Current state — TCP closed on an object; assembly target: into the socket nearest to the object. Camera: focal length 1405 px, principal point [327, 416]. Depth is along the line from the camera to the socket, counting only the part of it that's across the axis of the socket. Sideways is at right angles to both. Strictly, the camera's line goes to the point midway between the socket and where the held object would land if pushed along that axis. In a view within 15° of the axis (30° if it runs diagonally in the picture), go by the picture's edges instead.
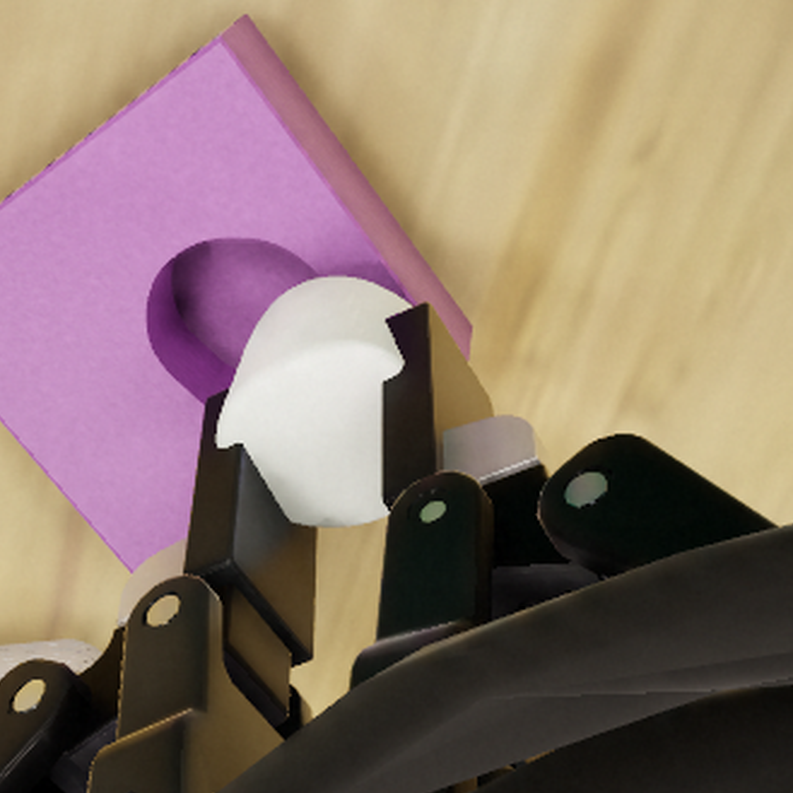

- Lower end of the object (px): [352, 356]
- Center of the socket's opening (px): [247, 328]
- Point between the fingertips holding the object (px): [350, 401]
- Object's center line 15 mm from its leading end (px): [339, 397]
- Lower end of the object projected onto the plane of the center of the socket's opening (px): [357, 341]
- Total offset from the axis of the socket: 17 mm
